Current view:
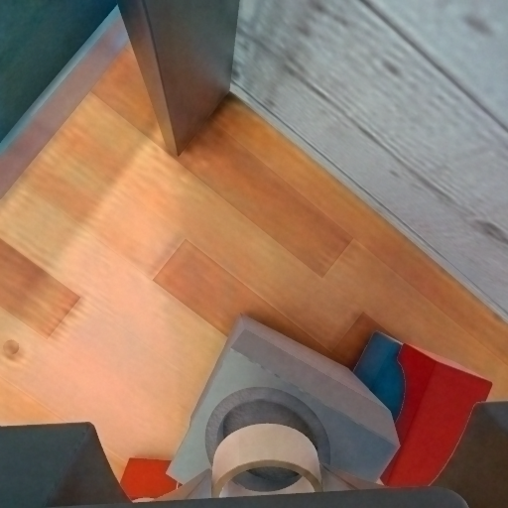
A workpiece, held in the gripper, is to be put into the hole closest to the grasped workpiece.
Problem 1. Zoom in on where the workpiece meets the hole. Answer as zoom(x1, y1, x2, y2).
zoom(190, 288, 410, 508)
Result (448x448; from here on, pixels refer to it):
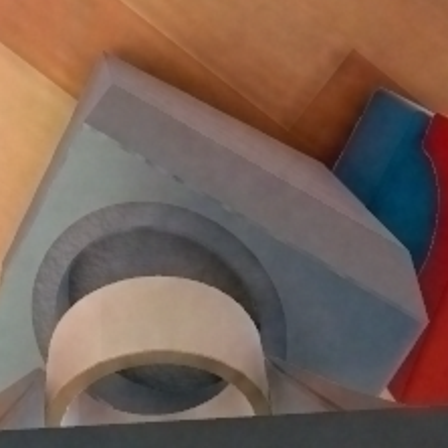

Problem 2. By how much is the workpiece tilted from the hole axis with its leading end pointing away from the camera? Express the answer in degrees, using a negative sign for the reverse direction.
-13

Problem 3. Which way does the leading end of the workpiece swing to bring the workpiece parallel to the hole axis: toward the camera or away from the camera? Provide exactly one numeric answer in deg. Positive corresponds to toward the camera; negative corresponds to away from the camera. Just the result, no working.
-13

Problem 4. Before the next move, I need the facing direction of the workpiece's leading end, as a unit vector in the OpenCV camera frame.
[-0.02, -0.38, 0.92]

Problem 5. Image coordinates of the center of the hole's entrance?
(154, 325)

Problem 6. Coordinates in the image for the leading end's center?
(154, 354)

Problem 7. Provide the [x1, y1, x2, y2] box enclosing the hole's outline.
[55, 226, 260, 422]

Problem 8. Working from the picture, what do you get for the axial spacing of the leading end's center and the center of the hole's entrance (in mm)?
9.5 mm

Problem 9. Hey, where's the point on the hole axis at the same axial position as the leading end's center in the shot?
(145, 356)

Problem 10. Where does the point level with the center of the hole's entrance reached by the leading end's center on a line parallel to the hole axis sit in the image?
(163, 323)

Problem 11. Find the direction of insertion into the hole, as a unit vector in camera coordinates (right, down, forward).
[0.21, -0.11, 0.97]

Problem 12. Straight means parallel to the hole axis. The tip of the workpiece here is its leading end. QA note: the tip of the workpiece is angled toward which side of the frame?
Left

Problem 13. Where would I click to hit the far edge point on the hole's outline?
(129, 414)

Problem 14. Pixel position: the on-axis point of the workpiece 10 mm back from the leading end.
(157, 405)

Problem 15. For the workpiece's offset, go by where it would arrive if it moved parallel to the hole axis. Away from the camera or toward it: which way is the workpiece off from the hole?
toward

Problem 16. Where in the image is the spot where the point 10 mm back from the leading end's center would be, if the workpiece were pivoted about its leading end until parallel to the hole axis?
(144, 391)

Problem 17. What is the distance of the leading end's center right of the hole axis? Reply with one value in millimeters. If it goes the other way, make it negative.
1.5

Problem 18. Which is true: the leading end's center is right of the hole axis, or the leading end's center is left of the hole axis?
Right
